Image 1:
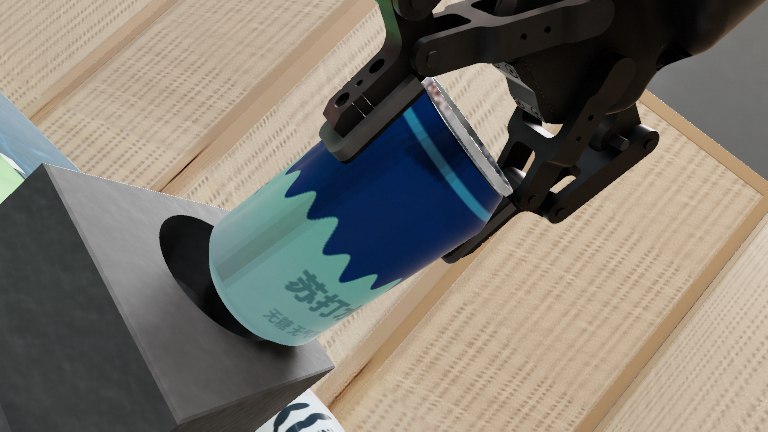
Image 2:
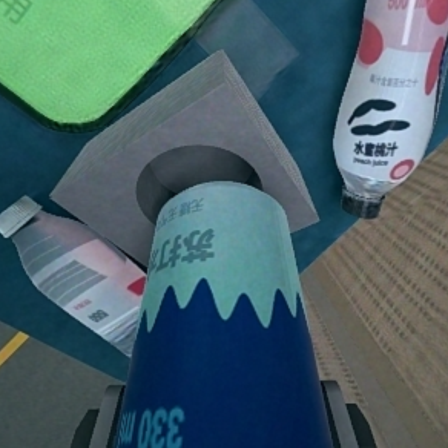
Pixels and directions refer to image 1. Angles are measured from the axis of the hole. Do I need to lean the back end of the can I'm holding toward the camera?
No.
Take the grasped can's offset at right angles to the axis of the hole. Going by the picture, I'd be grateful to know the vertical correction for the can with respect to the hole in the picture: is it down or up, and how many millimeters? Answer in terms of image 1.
Up, 12.8 mm
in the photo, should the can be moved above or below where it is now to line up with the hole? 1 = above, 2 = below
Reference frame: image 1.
1
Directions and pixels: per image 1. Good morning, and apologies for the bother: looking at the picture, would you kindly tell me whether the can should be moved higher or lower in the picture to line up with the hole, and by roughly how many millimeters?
Higher, by 12.8 mm
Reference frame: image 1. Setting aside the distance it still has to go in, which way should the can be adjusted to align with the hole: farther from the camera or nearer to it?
Nearer
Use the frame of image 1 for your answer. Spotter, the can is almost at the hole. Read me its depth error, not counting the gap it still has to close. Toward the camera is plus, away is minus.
-2.1 mm
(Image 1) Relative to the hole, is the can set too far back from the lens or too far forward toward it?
Too far back from the lens, 2.1 mm.
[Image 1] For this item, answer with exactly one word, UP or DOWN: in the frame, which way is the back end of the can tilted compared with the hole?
DOWN
